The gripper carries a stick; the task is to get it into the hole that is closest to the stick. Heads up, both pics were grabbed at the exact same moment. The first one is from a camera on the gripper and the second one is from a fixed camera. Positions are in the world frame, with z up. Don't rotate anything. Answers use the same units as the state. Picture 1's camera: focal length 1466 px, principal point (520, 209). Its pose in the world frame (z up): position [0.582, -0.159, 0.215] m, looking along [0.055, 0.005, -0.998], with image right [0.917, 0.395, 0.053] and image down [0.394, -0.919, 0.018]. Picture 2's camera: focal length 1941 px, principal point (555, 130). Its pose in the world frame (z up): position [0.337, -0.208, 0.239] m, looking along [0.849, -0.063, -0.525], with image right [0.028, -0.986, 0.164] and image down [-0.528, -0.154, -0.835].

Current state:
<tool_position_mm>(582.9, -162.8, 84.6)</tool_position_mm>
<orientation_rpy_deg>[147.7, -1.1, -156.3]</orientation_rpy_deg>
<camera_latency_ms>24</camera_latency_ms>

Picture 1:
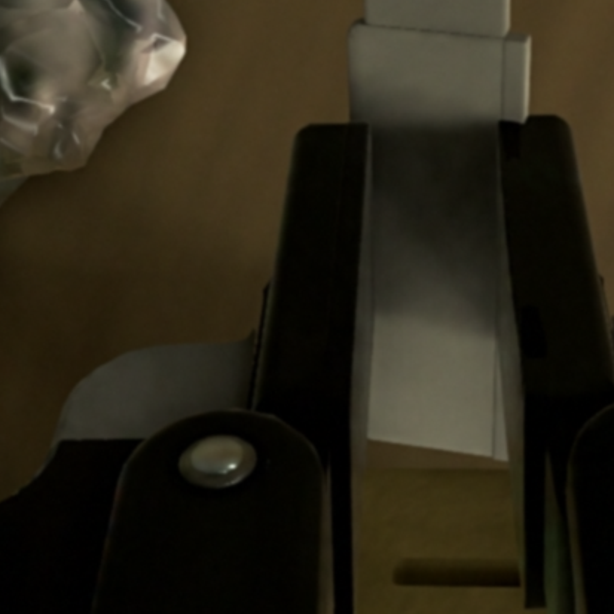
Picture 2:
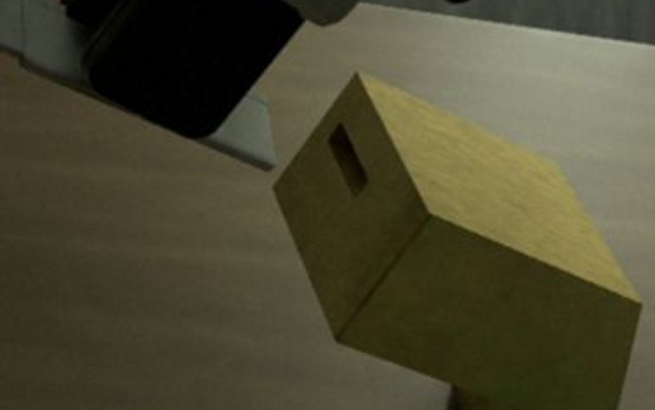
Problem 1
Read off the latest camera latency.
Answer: 24 ms

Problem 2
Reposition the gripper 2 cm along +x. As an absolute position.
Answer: (602.9, -162.8, 84.6)

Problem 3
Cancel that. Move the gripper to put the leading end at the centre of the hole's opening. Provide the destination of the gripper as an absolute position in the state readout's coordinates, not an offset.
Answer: (592.5, -174.9, 76.0)
